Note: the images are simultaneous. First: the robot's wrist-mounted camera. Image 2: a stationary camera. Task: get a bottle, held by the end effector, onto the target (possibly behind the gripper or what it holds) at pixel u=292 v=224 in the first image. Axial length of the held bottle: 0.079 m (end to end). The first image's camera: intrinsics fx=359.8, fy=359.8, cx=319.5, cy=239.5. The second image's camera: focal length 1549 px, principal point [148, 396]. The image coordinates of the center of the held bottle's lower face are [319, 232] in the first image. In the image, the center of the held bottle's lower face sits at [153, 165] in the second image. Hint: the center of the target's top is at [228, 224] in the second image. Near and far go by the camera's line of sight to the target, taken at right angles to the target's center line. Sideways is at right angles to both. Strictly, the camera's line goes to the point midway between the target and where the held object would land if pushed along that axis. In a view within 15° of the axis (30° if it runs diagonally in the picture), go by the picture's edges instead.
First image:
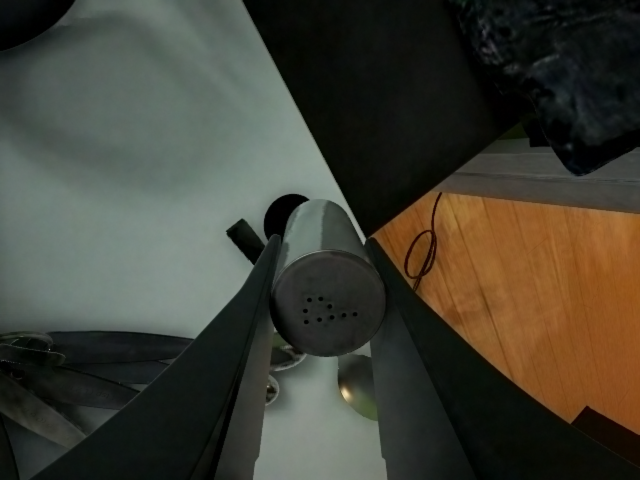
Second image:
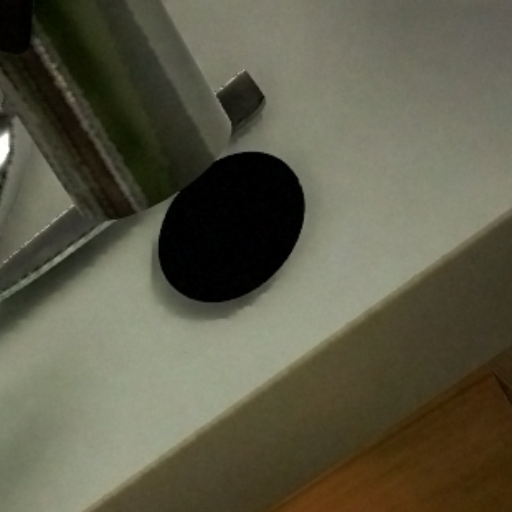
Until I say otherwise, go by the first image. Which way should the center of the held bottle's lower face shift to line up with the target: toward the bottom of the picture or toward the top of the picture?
down
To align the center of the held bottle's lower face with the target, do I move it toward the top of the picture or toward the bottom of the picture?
down
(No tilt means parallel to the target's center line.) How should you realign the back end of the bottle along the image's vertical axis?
Tilt it up
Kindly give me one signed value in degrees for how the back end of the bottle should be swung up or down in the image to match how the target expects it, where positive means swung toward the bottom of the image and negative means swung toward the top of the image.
-13°
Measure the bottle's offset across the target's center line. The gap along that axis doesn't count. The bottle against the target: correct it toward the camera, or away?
toward the camera
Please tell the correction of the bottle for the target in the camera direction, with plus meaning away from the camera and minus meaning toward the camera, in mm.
-1.7 mm
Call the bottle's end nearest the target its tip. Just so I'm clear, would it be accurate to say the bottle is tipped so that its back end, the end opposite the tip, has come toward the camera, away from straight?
Yes
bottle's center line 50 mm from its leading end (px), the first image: [323, 268]
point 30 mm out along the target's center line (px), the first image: [317, 233]
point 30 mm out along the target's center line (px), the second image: [146, 149]
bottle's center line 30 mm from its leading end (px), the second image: [70, 27]
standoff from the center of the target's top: 27.6 mm
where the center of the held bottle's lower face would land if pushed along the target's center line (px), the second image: [228, 233]
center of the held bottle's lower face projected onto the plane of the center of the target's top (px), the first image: [296, 223]
